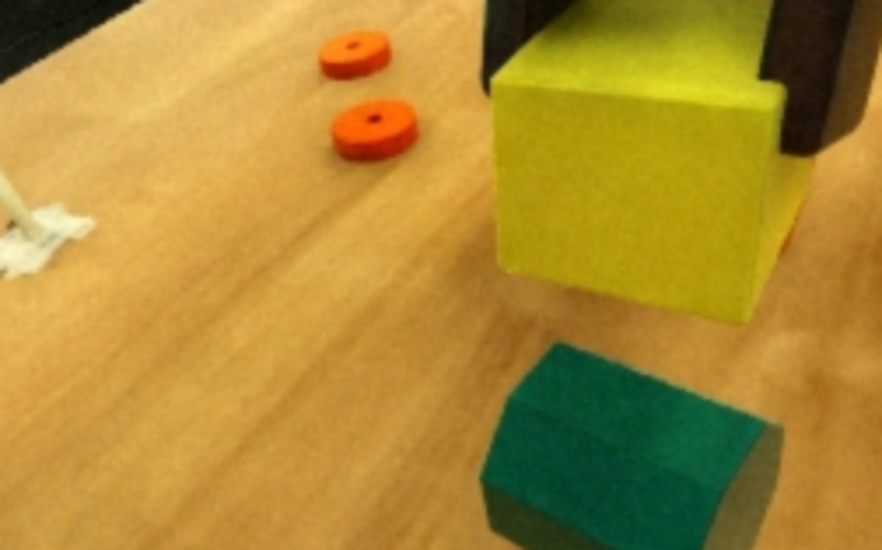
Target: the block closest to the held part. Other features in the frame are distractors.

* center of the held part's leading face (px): (651, 234)
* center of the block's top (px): (629, 406)
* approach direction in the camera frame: [0.20, 0.77, 0.60]
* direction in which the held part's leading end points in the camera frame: [0.21, 0.77, 0.60]
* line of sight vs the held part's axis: 53°
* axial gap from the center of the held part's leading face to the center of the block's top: 33 mm
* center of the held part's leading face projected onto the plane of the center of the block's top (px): (650, 392)
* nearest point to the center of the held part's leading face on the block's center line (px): (627, 249)
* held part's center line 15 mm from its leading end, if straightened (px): (652, 144)
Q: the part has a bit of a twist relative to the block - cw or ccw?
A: ccw
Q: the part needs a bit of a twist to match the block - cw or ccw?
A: cw
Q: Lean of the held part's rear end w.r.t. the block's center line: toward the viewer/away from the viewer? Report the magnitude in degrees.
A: 0°
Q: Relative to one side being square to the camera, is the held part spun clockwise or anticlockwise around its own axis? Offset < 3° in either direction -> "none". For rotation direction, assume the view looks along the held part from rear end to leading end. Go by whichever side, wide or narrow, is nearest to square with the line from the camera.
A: clockwise
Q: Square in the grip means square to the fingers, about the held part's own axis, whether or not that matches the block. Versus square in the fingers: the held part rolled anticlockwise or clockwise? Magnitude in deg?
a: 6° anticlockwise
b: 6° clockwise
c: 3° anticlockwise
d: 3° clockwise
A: a
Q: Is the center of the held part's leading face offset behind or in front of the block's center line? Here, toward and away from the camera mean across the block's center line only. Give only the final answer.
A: behind
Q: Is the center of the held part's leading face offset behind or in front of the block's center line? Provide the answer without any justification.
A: behind
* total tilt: 0°
